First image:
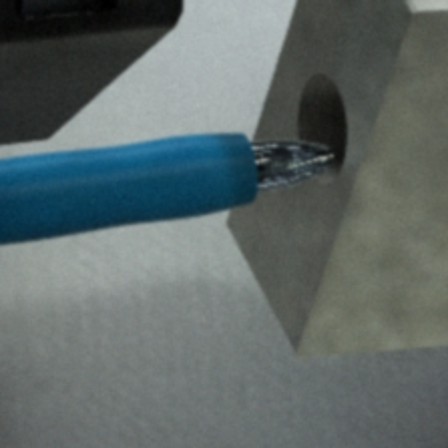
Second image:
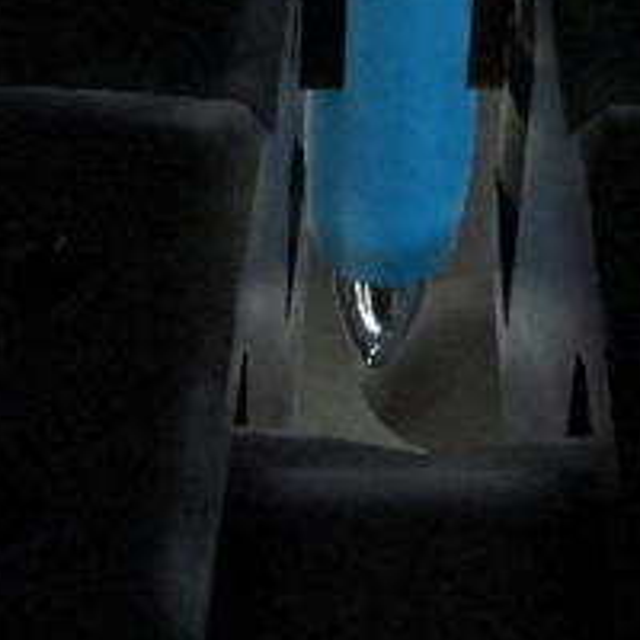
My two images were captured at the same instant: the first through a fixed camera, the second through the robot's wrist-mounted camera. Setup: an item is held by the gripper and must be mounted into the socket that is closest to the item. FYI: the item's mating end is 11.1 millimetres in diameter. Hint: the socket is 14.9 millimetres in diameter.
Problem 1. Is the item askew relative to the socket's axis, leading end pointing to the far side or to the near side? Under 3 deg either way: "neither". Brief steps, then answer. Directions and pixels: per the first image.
If it were straight, the item would be seen about 63° from end-on
It's seen about 68° from end-on
Its tail end leans 68 - 63 = 5° to the far side, so its leading end points to the near side
Final answer: Near side
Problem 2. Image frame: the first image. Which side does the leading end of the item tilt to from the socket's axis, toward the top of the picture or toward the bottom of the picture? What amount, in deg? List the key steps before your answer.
Leading end at (329, 157)
30 mm back along its center line: (120, 185)
If it were straight, that would be at (125, 169)
The difference has a component of 16.0 px toward the bottom of the picture
At about 7.58 px/mm, that's 16.0 / 7.58 = 2.1 mm
Its tail end leans asin(2.1 / 30) = 4° that way, so its leading end points toward the top of the picture
Final answer: Up, 4 deg
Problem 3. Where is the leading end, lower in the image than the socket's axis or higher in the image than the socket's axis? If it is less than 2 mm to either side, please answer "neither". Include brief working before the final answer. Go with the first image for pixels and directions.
Leading end at (329, 157), socket at (322, 128)
Gap along the axis ≈ 1.5 mm
Pushed straight in, it lands at (339, 156)
Its miss has a component of 28.6 px toward the bottom of the picture
Scale that way ≈ 7.38 px/mm
Offset = 28.6 / 7.38 = 3.9 mm
Final answer: Lower
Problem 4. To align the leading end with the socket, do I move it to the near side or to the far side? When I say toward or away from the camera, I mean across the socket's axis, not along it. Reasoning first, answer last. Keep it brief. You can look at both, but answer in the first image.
The first image: leading end at (329, 157), socket at (322, 128)
The second image: leading end at (377, 353), socket at (462, 365)
Let g be the gap along the axis, d the offset away from the first image's camera, and s the offset downward in the first image
s ≈ 3.9 mm
In the first image it looks -0.7 mm out along the axis: 0.9 g + 0.45 d = -0.7
In the second image it looks -6.0 mm across the axis (right is positive): 0.72 d - 0.69 s = -6.0
Solving: g = 1.5 mm, d = -4.6 mm
Final answer: Far side
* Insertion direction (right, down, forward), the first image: [0.90, -0.08, 0.43]
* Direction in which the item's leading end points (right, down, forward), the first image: [0.93, -0.14, 0.35]
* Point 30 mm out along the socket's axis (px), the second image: (478, 96)
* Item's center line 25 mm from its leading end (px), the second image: (389, 99)
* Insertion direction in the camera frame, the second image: [-0.07, 0.69, 0.72]
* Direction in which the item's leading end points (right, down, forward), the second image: [-0.08, 0.76, 0.64]
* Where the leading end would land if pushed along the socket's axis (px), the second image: (377, 365)
